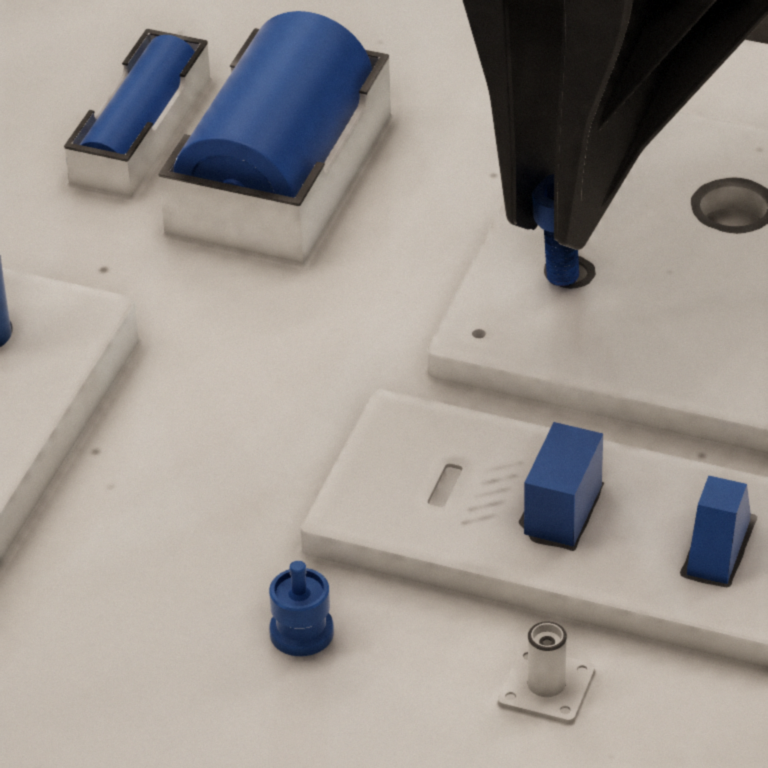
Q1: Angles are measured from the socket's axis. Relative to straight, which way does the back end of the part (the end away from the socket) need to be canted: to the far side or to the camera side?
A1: Far side
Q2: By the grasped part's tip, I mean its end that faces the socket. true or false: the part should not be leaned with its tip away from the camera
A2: true
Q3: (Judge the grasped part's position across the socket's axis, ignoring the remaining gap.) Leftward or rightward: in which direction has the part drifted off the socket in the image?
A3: Leftward
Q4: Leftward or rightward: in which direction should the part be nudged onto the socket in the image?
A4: Rightward
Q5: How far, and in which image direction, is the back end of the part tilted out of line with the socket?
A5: 3° to the left
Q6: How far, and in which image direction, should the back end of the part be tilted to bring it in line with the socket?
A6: 3° to the right
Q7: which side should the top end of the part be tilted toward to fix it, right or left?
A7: right
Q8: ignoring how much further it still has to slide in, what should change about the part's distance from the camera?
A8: make it farther
